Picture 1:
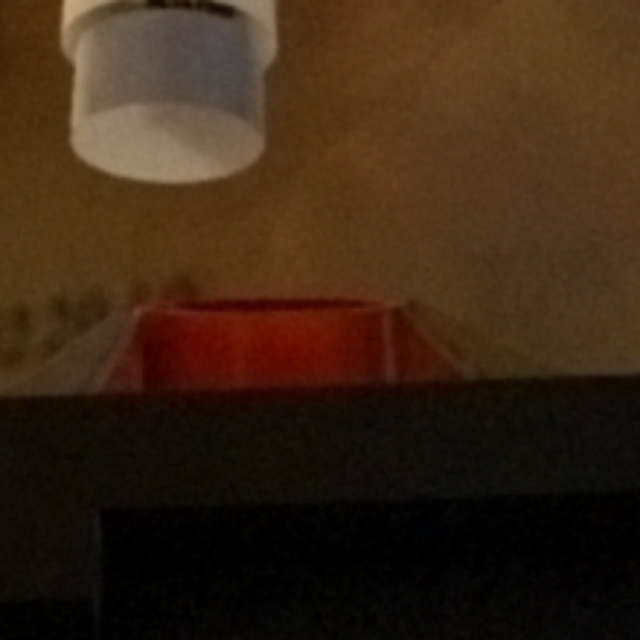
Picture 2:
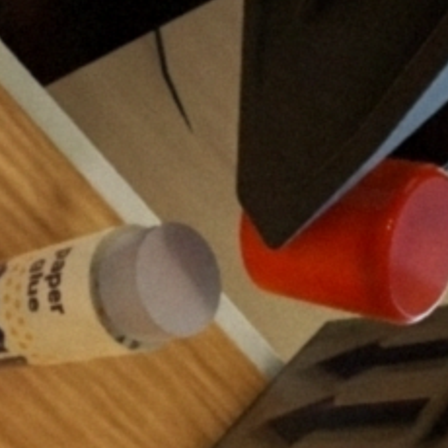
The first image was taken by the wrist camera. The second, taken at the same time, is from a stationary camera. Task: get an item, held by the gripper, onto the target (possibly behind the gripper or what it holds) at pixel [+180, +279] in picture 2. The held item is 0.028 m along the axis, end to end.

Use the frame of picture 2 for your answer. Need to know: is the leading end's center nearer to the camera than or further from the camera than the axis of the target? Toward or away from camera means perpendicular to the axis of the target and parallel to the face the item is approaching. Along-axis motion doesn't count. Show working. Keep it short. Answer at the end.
Picture 2: leading end at (286, 221), target at (180, 279)
Picture 1: leading end at (268, 305), target at (167, 144)
Let g be the gap along the axis, d the offset away from picture 2's camera, and s the offset downward in picture 2
s ≈ -5.9 mm
In picture 2 it looks 21.0 mm out along the axis: 0.7 g + 0.72 d + 0.02 s = 21.0
In picture 1 it looks 10.7 mm across the axis (right is positive): 1.0 d + 0.09 s = 10.7
Solving: g = 18.6 mm, d = 11.2 mm
=> Further
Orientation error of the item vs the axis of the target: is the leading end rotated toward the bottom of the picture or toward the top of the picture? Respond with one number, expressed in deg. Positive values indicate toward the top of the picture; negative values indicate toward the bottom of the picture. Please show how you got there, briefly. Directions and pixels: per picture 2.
Leading end at (286, 221)
20 mm back along its center line: (383, 238)
If it were straight, that would be at (379, 197)
The difference has a component of 41.3 px toward the bottom of the picture
At about 6.04 px/mm, that's 41.3 / 6.04 = 6.8 mm
Its back end leans asin(6.8 / 20) = 20° that way, so its leading end points toward the top of the picture
=> 20
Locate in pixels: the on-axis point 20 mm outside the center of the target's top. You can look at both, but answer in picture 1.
(161, 337)
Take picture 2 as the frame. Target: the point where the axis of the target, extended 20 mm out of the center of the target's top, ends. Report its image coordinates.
(259, 261)
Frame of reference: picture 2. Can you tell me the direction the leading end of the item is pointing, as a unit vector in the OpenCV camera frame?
[-0.69, -0.19, 0.70]
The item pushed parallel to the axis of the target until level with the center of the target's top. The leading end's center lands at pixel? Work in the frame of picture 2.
(213, 239)
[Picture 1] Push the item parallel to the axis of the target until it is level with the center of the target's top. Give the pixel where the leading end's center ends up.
(265, 121)
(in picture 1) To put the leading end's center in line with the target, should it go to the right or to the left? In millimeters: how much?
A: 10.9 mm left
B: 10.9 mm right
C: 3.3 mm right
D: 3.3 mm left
A
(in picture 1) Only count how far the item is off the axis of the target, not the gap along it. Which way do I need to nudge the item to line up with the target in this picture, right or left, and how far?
Left, 10.9 mm
